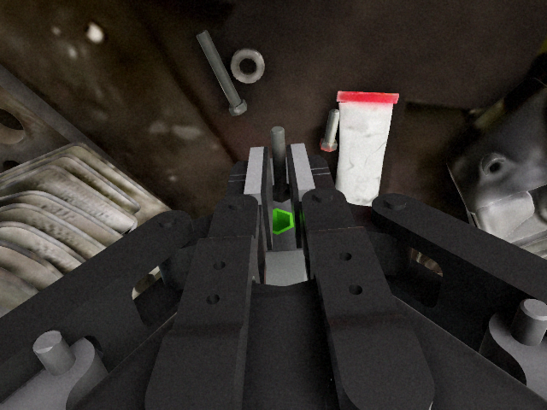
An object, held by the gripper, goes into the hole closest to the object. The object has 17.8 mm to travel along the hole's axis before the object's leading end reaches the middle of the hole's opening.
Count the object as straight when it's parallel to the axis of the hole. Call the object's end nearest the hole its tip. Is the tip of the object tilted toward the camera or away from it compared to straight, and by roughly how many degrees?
Toward the camera, 6°

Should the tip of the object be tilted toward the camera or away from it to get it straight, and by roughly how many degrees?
Away from the camera, 6°

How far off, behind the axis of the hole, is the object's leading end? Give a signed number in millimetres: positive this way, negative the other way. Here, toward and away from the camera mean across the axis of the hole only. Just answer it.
-3.9

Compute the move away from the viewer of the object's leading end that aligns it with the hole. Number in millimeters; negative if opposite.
3.9

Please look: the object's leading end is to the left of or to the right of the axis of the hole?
Right

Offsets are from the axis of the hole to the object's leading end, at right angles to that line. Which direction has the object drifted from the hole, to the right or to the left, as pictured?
It has drifted to the right.
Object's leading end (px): (281, 196)
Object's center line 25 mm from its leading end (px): (277, 141)
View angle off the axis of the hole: 44°
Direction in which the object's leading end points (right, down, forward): [0.07, 0.79, 0.61]
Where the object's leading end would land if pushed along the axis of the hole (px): (283, 226)
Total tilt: 6°
